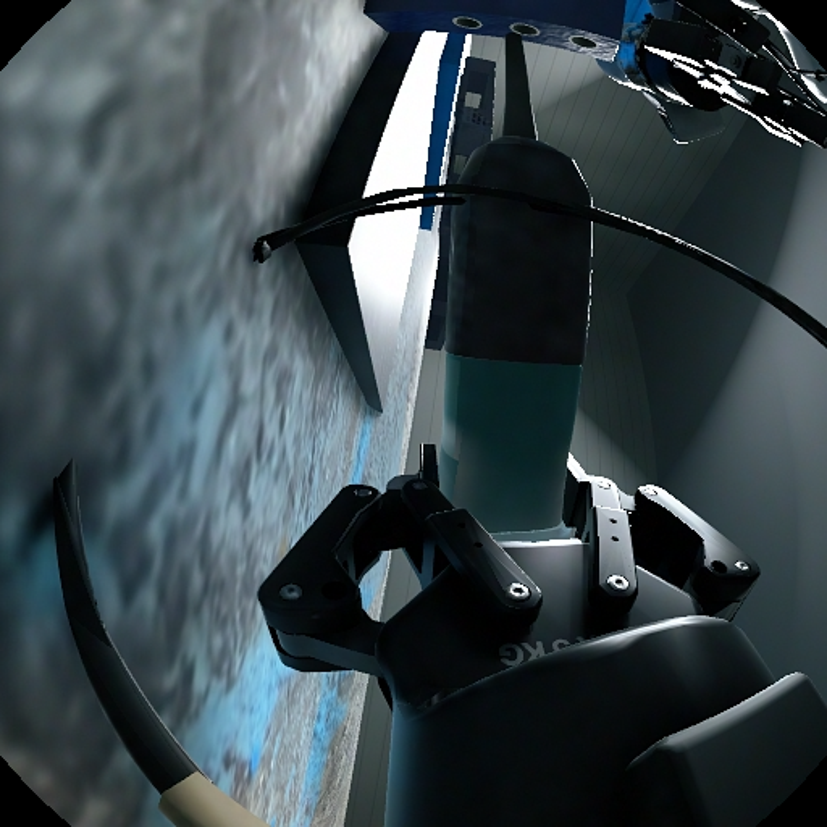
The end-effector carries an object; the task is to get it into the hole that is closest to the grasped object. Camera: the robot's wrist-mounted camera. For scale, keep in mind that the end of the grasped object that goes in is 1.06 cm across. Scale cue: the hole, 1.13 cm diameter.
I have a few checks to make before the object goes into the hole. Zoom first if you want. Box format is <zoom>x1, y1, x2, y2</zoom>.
<zoom>440, 0, 610, 170</zoom>
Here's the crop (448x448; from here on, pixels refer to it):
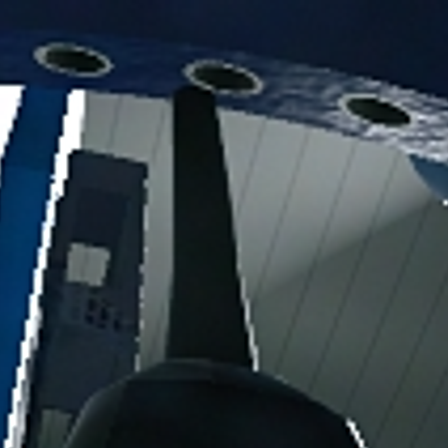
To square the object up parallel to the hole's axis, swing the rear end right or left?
left
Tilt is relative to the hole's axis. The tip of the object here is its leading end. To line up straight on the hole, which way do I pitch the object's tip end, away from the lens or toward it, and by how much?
Toward the lens, 20°
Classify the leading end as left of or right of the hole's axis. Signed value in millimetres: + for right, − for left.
-4.3
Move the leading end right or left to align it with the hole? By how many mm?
4.3 mm right
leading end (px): x=193, y=98
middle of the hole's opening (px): x=223, y=78
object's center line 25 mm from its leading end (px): x=202, y=201
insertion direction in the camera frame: [0.15, -0.79, -0.59]
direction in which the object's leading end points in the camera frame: [0.03, -0.96, -0.27]
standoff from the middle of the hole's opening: 5.6 mm
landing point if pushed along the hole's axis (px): x=198, y=73
